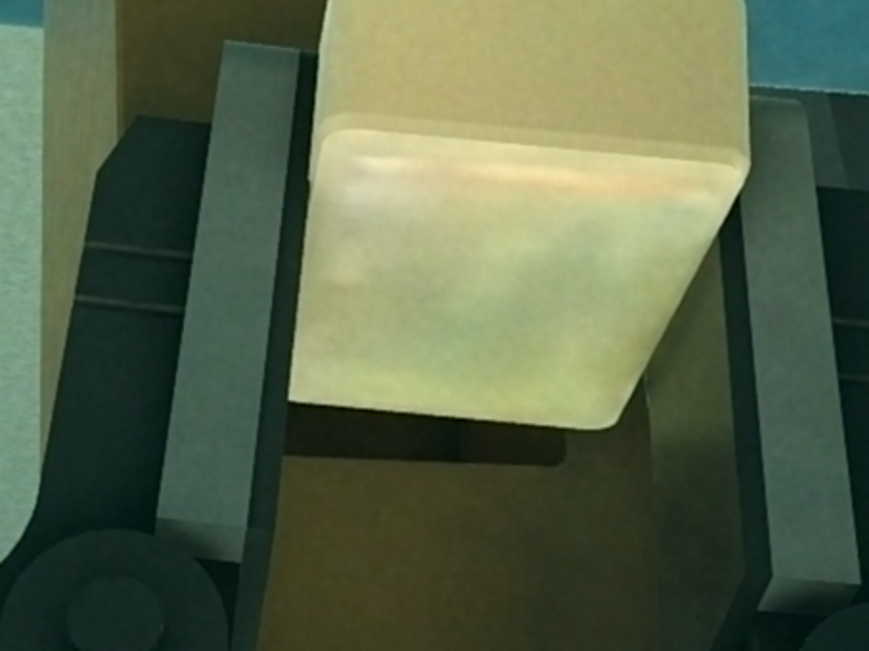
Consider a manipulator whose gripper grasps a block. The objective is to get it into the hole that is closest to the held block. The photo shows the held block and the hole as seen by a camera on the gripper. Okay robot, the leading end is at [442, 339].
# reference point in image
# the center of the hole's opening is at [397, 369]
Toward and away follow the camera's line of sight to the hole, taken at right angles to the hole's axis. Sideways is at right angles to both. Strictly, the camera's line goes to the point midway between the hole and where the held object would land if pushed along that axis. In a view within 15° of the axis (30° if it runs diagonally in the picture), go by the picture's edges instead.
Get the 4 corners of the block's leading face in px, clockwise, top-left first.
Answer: [285, 238], [607, 275], [604, 442], [268, 405]
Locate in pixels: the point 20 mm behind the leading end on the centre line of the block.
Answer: [479, 218]
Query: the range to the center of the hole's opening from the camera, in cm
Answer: 20.2 cm
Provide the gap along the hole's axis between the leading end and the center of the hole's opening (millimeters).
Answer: 20
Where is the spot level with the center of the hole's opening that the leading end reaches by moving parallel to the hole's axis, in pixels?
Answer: [370, 446]
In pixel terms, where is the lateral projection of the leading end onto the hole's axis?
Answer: [469, 258]
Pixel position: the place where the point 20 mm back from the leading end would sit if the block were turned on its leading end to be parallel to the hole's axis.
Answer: [527, 210]
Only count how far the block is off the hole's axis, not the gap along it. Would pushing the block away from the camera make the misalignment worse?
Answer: No
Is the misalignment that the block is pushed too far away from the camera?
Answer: No
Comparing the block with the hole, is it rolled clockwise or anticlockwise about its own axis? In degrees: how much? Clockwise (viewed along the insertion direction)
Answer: 8° clockwise
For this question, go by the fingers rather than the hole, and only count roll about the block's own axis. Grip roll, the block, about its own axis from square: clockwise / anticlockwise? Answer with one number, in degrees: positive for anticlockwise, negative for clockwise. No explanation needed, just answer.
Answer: 0
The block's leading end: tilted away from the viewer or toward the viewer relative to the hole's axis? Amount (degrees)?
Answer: 7° away
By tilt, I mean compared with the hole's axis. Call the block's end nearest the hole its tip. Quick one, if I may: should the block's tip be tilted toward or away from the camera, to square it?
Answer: Toward
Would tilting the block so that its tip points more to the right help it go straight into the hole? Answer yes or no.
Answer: no
